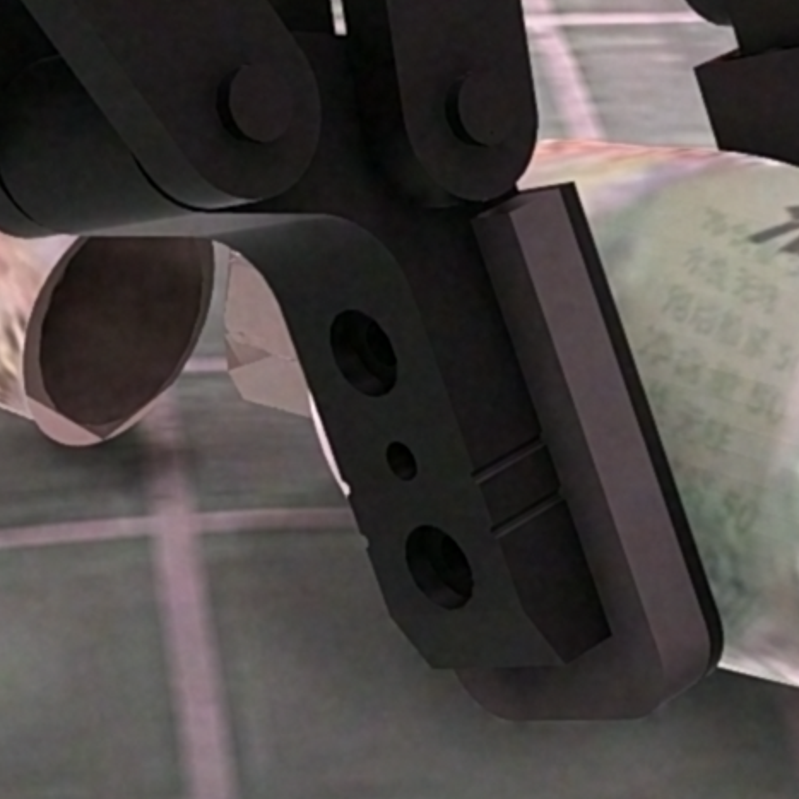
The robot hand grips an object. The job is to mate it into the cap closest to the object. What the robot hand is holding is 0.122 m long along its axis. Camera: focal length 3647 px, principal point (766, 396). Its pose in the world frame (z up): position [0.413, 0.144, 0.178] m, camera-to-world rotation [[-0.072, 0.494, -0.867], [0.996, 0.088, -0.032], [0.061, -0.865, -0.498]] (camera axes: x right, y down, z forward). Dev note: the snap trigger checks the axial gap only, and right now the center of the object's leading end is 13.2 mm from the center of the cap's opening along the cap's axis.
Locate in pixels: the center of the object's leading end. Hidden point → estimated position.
(288, 297)

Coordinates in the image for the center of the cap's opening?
(121, 317)

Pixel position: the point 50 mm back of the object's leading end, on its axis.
(769, 410)

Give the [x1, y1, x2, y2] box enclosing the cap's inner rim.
[38, 210, 201, 423]

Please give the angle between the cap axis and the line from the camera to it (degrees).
50.7°

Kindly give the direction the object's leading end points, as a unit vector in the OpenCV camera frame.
[-0.80, -0.19, 0.58]

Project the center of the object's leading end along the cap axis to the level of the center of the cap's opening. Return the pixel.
(172, 248)

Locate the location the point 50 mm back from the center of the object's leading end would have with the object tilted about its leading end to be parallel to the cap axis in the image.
(777, 501)

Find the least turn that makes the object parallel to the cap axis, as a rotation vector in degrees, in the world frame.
[-8, 5, 1]

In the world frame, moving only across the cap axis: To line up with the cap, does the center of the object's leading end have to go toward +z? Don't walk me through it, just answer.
No

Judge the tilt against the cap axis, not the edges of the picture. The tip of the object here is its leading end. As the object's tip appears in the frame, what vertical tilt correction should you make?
Tip tilted up

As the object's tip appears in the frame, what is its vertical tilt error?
Tip tilted down

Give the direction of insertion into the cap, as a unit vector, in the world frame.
[-0.53, -0.85, -0.01]

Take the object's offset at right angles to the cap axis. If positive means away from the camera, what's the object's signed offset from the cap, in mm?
+2.5 mm

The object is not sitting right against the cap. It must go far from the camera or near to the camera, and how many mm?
Near to the camera, by 2.5 mm.

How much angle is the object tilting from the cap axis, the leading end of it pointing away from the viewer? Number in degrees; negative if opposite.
6.3

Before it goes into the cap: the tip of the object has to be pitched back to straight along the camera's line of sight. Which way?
Toward the lens

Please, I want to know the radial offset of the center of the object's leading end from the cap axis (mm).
7.4 mm
